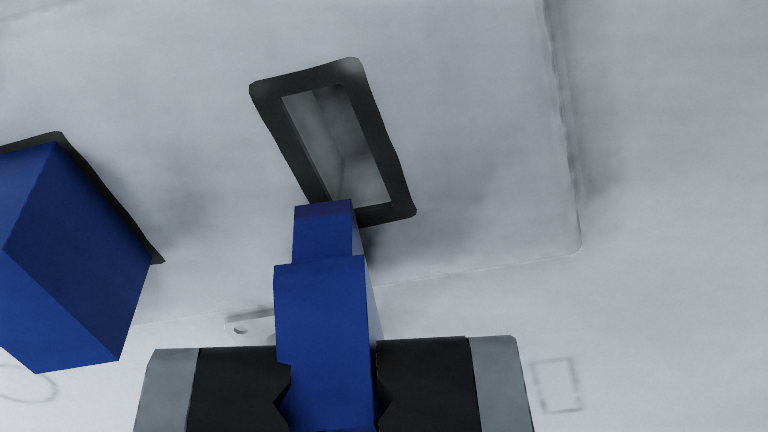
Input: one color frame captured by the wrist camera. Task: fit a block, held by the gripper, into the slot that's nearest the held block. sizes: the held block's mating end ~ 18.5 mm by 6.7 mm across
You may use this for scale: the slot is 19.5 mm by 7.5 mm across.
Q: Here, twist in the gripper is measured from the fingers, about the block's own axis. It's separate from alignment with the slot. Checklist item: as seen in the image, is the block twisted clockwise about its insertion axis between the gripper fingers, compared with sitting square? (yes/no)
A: No
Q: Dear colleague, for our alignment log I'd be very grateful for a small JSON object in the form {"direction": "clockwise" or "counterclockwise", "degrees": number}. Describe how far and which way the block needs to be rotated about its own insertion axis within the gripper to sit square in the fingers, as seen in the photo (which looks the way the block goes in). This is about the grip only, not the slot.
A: {"direction": "clockwise", "degrees": 7}
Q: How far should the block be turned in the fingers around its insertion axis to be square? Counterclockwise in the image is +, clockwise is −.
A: -7°
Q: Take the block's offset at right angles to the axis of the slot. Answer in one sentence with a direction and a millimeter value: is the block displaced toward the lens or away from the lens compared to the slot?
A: It is displaced 13.2 mm away from the lens.
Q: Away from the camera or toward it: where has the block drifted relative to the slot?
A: Away from it
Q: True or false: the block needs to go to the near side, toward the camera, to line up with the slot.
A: True
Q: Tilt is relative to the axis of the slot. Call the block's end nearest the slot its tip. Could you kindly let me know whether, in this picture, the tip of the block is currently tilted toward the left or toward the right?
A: The tip is tilted toward the left.
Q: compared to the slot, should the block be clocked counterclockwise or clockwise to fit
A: counterclockwise
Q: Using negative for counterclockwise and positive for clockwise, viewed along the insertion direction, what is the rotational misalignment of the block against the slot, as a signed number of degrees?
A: +9°
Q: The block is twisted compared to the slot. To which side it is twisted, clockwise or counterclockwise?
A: Clockwise
